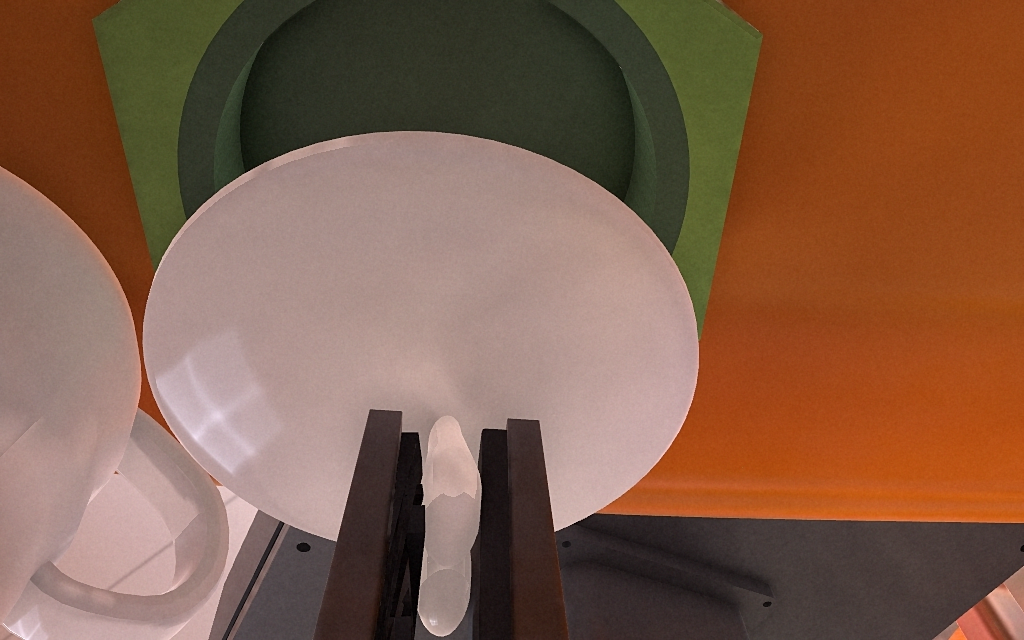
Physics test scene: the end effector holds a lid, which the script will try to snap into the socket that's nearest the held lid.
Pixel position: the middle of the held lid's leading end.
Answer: (428, 374)
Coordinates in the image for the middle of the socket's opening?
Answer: (439, 204)
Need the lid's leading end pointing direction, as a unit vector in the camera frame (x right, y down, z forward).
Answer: [-0.03, -0.63, 0.78]
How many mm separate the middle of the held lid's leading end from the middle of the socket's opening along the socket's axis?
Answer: 37 mm
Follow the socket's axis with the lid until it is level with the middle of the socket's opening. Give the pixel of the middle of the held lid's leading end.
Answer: (433, 246)
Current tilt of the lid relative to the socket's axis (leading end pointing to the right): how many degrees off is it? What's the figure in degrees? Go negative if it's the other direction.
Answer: 1
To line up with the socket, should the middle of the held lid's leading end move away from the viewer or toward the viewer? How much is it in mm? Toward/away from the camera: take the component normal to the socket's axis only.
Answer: toward, 8 mm
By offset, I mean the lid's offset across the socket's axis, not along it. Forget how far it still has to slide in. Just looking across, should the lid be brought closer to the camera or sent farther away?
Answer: closer
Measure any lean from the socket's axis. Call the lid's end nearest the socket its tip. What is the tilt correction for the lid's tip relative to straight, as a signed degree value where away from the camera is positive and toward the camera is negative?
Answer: +5°
